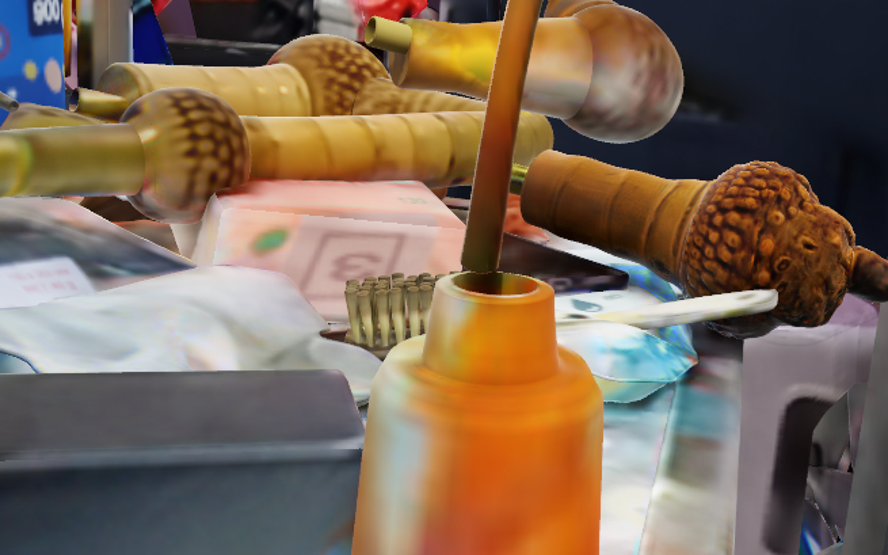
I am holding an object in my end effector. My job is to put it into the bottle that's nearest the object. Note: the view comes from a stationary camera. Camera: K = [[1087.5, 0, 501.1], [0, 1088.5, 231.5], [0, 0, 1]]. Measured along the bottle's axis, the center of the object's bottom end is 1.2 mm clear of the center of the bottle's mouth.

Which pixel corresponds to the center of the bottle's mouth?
(495, 283)
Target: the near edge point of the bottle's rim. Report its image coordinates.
(494, 295)
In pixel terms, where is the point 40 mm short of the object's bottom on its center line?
(527, 47)
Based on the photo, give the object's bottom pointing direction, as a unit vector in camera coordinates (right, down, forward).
[-0.21, 0.93, 0.29]
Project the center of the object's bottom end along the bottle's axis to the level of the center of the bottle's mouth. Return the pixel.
(477, 275)
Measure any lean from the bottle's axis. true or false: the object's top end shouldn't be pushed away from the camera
false
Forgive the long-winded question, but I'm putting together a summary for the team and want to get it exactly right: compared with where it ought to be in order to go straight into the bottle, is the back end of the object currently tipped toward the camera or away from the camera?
Toward
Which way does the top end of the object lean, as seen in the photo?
Right
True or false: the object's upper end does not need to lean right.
true
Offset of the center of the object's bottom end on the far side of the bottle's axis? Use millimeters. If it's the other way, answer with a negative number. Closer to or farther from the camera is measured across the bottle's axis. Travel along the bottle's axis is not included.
+4
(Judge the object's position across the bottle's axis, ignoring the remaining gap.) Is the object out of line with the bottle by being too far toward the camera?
No
